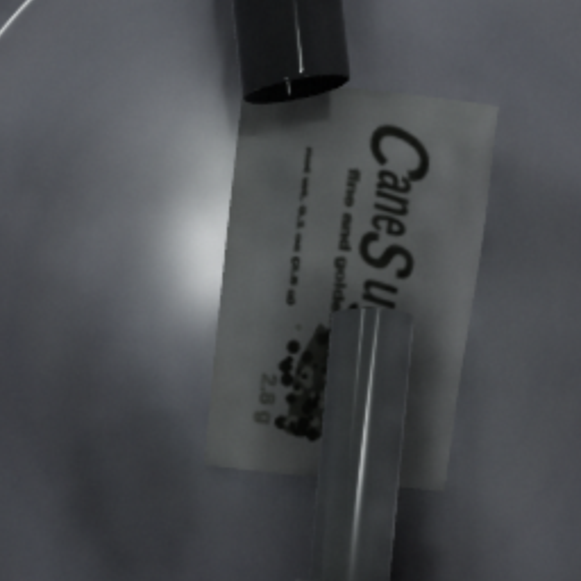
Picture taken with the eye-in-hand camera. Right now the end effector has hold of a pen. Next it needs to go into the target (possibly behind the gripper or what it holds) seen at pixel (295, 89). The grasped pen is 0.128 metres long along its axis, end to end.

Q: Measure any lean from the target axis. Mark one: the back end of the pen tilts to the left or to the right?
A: left
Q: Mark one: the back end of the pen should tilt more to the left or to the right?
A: right
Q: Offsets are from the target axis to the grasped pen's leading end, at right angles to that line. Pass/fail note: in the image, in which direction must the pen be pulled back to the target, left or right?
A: Left
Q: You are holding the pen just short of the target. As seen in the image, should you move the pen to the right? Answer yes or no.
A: No
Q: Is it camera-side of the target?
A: Yes.
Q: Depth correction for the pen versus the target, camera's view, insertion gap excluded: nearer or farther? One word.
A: farther
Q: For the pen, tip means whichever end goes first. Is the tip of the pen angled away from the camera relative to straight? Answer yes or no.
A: yes
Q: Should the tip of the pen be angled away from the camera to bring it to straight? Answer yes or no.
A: no
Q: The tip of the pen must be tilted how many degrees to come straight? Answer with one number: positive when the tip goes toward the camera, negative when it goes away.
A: +9°
